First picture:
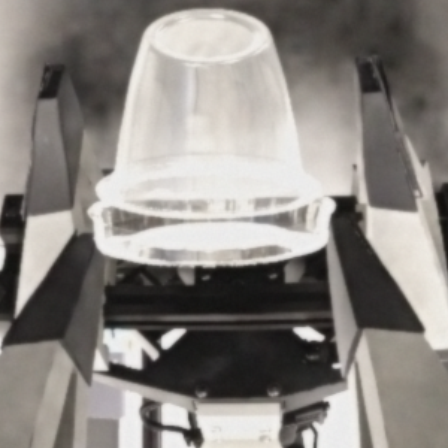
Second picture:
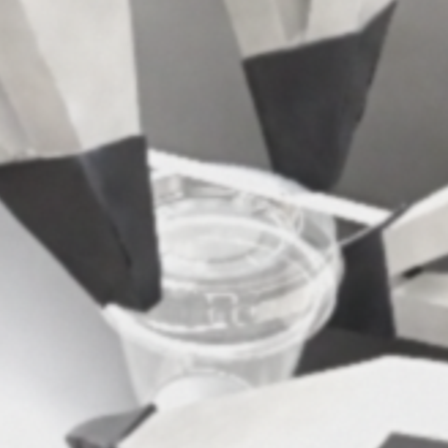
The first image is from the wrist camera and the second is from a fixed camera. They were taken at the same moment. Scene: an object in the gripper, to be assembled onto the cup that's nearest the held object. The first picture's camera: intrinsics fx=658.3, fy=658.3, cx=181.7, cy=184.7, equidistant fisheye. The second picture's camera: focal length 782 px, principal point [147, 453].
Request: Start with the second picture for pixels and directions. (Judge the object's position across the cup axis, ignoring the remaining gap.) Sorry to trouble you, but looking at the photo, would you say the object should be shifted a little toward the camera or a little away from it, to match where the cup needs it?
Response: toward
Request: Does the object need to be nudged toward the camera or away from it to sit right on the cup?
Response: Toward it
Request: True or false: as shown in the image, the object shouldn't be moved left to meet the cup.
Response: True
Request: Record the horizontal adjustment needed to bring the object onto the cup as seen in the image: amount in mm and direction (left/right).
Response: 1.3 mm right
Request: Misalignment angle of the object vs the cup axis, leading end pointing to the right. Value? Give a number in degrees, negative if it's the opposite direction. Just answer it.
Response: 0
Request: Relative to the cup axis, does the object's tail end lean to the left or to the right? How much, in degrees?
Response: 0°
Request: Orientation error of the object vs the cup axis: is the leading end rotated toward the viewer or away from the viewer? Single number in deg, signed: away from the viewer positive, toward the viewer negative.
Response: -1
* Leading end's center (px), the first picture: [211, 213]
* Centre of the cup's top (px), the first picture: [208, 198]
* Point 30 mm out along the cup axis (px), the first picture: [208, 352]
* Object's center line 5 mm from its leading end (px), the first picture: [212, 238]
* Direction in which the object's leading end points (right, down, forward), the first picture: [-0.02, -0.97, 0.24]
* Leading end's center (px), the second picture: [208, 255]
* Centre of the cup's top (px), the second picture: [214, 277]
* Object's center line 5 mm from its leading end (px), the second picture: [209, 230]
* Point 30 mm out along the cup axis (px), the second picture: [223, 114]
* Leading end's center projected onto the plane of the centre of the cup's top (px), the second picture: [207, 270]
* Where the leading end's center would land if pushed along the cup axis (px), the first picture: [211, 196]
